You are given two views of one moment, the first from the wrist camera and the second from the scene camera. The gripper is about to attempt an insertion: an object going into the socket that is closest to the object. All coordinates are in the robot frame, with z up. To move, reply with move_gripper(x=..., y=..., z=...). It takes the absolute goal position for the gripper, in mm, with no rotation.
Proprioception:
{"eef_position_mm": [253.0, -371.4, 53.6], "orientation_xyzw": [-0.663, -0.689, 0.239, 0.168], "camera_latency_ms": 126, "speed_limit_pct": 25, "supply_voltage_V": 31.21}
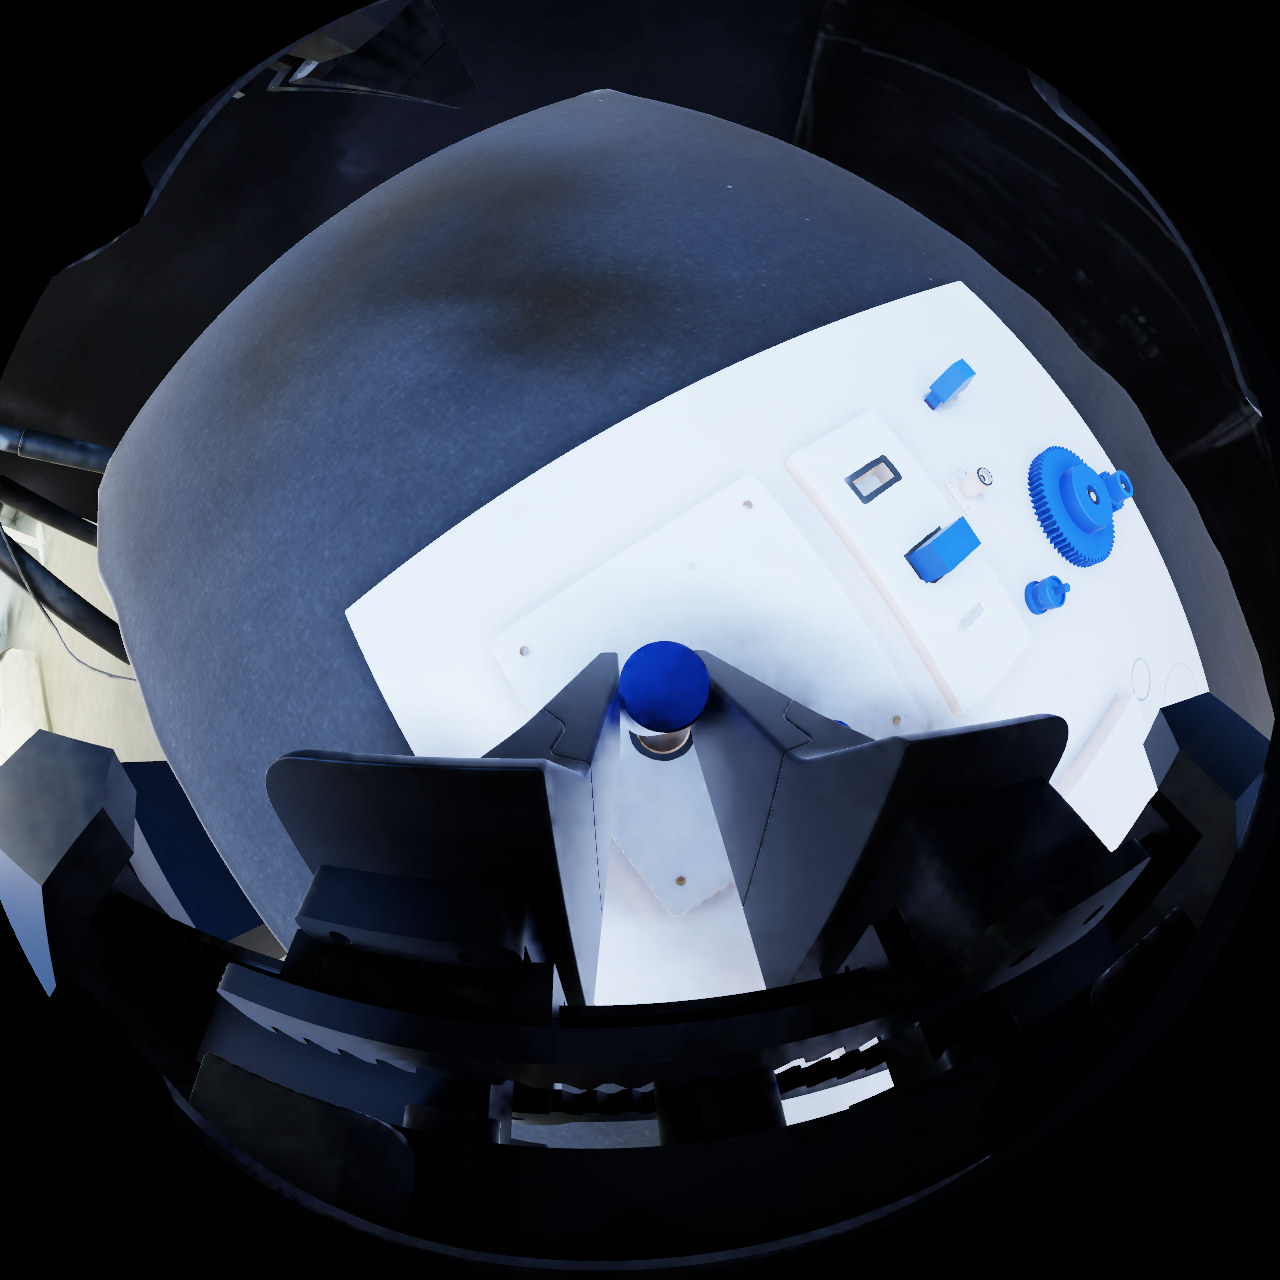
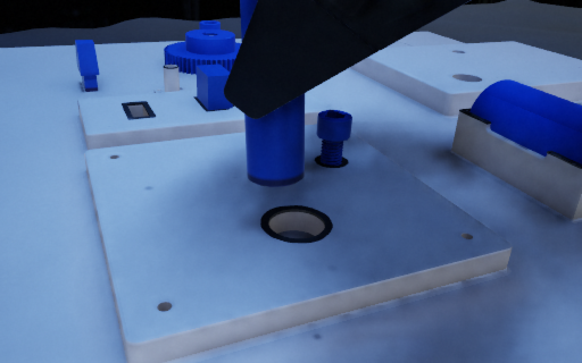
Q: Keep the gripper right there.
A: move_gripper(x=253.0, y=-371.4, z=53.6)
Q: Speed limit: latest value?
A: 25%
